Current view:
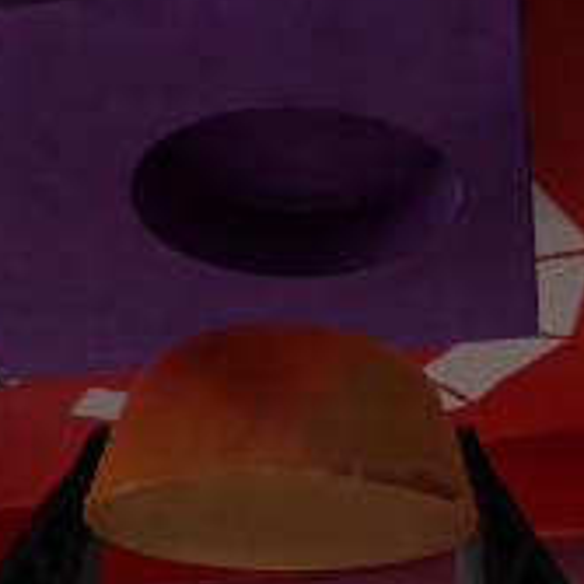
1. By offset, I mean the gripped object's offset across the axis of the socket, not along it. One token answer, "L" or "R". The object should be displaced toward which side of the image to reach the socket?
R
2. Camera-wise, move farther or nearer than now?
Farther
